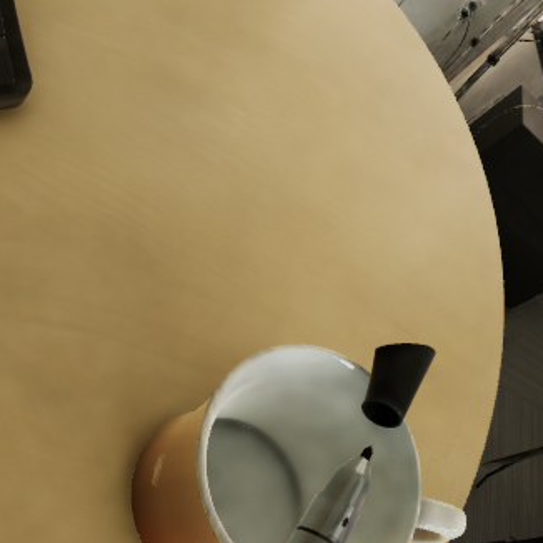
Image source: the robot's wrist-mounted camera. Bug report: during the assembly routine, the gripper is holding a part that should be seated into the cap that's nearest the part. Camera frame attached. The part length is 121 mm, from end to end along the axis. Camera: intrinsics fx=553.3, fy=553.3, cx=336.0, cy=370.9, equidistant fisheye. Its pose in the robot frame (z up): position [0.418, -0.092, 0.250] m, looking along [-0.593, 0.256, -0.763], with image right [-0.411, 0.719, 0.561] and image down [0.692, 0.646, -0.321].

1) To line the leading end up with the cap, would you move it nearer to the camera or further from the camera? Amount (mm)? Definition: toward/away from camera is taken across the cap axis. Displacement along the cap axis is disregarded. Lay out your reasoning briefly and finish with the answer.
Leading end at (372, 444), cap at (381, 414)
Gap along the axis ≈ 21.0 mm
Pushed straight in, it lands at (395, 397)
Its miss has a component of 21.3 px nearer to the camera
Scale that way ≈ 1.62 px/mm
Offset = 21.3 / 1.62 = 13.1 mm
Final answer: Further, 13.1 mm
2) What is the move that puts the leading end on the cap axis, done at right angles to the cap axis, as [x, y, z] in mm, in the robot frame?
[-0.1, 4.2, -12.5]
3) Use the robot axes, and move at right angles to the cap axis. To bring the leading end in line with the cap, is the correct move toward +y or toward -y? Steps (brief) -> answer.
Move to the right ≈ -1.8 mm, along [0.01, 0.90, 0.44]
Move further from the camera ≈ 13.1 mm, along [-0.01, 0.44, -0.90]
y: -1.8 × 0.9 + 13.1 × 0.44 = 4.1 mm
Final answer: +y
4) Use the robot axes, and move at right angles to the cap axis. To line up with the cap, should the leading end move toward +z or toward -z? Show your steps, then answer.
Move to the right ≈ -1.8 mm, along [0.01, 0.90, 0.44]
Move further from the camera ≈ 13.1 mm, along [-0.01, 0.44, -0.90]
z: -1.8 × 0.44 + 13.1 × -0.9 = -12.6 mm
Final answer: -z
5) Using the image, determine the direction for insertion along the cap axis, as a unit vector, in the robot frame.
[-1.00, 0.00, 0.01]
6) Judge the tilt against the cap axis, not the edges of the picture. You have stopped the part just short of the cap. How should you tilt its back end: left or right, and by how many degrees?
Right, 2°
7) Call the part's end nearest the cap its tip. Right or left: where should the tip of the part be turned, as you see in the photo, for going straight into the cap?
left
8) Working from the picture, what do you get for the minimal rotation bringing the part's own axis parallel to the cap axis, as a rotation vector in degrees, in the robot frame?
[0, -6, 0]
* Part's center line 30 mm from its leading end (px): (328, 521)
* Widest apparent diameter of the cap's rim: 38 px
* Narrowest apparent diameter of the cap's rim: 21 px
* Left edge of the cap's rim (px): (364, 405)
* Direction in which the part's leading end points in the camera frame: [0.47, -0.73, 0.51]
